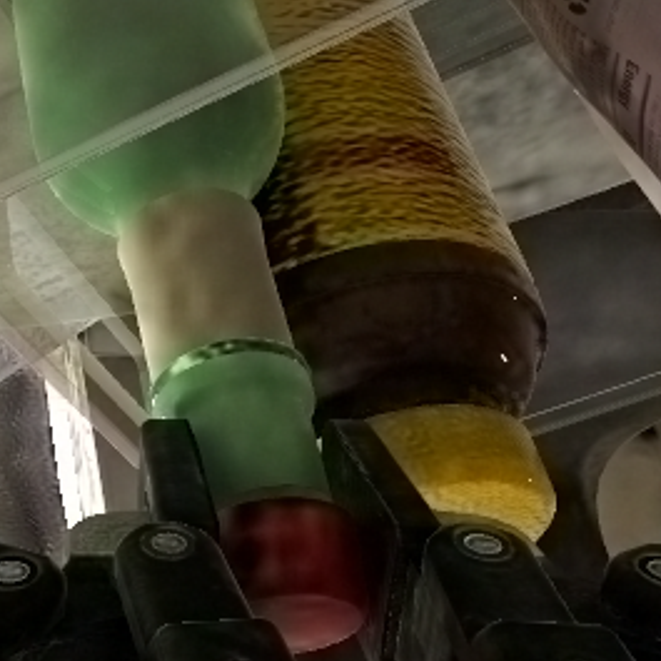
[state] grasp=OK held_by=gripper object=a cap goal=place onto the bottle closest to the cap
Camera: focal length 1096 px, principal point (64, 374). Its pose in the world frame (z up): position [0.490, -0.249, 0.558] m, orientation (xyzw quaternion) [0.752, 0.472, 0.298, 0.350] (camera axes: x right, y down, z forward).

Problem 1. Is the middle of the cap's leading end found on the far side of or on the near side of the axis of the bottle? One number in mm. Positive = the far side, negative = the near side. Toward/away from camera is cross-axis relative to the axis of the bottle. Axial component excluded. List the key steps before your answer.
Leading end at (269, 536), bottle at (261, 522)
Gap along the axis ≈ 5.7 mm
Pushed straight on, it lands at (260, 500)
Its miss has a component of 21.4 px to the near side
Scale that way ≈ 3.07 px/mm
Offset = 21.4 / 3.07 = 7.0 mm
Final answer: -7.0
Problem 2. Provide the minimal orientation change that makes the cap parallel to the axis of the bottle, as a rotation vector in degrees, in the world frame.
[-5, 2, 0]
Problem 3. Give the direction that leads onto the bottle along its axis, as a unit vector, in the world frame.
[0.00, 0.00, -1.00]
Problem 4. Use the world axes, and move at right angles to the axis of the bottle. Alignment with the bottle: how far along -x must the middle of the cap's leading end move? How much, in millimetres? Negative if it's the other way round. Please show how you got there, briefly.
Move right ≈ -0.6 mm, along [0.13, 0.99, 0.00]
Move to the far side ≈ 7.0 mm, along [0.99, -0.13, 0.00]
x: -0.6 × 0.13 + 7.0 × 0.99 = 6.9 mm
Final answer: -6.9
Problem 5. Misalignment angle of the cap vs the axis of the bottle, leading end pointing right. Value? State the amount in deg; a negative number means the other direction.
5
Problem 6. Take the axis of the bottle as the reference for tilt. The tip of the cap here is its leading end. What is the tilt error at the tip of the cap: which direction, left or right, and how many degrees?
Right, 5°
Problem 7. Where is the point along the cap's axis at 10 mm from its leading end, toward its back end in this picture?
(279, 603)
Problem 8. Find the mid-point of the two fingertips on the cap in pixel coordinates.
(247, 472)
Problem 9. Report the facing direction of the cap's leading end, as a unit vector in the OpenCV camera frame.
[-0.03, -0.82, 0.58]
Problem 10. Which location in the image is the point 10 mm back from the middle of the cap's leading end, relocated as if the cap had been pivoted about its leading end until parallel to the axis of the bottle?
(286, 602)
